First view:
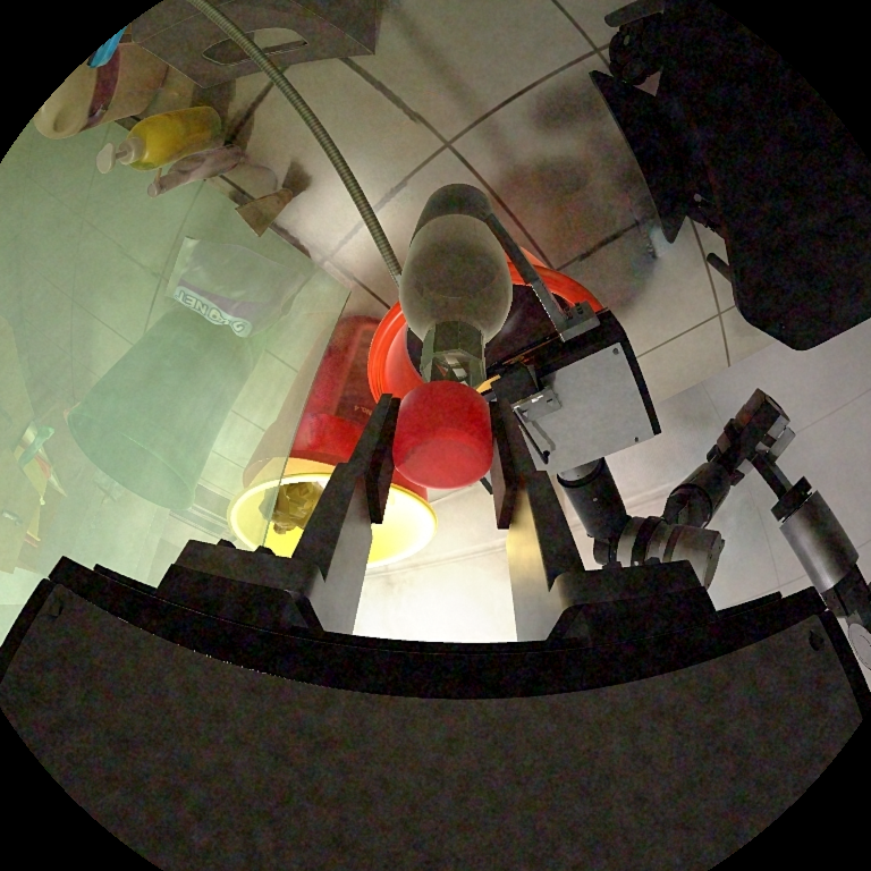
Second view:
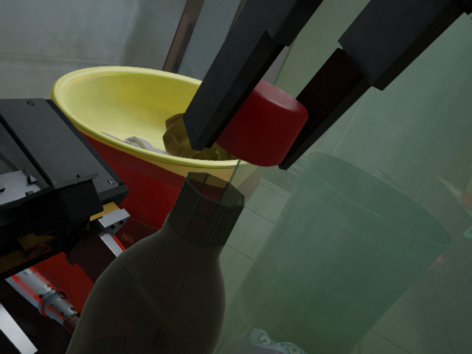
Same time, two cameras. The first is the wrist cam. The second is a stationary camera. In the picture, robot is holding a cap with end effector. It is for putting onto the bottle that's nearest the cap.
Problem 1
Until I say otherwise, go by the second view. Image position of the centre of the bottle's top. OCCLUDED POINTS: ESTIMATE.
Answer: (216, 188)

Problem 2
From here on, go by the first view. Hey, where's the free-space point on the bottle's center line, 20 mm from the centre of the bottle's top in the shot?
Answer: (452, 413)

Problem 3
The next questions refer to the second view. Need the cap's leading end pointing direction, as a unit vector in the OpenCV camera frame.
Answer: [-0.44, 0.80, 0.40]

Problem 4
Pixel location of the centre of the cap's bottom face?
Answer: (242, 145)

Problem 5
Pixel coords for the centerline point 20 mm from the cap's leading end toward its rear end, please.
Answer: (267, 98)

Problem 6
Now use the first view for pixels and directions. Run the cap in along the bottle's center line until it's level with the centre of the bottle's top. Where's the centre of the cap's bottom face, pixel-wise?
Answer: (446, 375)

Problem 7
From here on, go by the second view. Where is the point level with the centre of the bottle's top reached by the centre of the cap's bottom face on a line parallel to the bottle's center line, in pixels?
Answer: (221, 188)

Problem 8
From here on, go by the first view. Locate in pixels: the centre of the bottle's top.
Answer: (453, 374)

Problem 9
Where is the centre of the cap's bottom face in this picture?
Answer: (444, 412)

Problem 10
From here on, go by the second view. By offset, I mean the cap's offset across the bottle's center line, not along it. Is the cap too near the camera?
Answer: No

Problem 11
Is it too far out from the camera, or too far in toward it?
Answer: Too far out from the camera, 1.9 mm.

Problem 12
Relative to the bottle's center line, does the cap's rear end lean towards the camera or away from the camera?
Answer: Towards

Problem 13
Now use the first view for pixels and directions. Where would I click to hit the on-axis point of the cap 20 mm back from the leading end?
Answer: (442, 457)

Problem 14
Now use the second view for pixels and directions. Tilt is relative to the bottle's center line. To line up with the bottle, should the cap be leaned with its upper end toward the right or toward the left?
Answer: Its upper end should be leaned toward the left.

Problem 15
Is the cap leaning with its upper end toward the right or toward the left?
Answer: Its upper end is leaning toward the right.

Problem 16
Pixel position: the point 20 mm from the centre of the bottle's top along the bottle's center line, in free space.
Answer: (237, 143)

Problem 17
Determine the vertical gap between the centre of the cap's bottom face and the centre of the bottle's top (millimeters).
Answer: 19.5 mm

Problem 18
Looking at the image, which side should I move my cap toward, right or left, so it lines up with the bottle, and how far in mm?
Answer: Left, 1.9 mm

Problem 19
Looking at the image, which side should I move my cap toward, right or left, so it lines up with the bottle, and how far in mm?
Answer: Left, 1.9 mm
